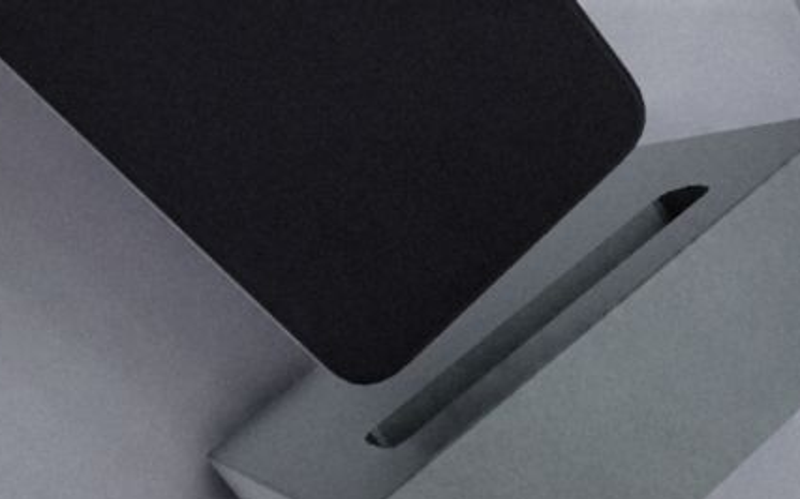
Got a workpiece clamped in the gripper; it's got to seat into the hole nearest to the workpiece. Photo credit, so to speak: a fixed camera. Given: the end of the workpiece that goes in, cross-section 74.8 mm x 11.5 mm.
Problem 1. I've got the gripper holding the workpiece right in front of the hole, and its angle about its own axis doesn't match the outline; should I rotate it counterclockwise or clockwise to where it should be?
Rotate it 15° counterclockwise.

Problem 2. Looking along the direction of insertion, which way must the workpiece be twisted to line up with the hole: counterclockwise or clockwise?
counterclockwise

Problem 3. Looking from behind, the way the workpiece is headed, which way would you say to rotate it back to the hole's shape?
Counterclockwise.

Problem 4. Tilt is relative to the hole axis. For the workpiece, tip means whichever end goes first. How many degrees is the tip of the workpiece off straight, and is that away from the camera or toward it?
9°, away from the camera

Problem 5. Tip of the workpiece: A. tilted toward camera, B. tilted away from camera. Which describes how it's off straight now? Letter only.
B

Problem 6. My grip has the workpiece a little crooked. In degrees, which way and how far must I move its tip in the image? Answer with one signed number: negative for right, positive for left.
9°

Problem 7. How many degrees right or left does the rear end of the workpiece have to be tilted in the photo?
9° right.

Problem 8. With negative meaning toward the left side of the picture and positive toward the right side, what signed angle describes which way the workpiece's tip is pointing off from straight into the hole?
+9°
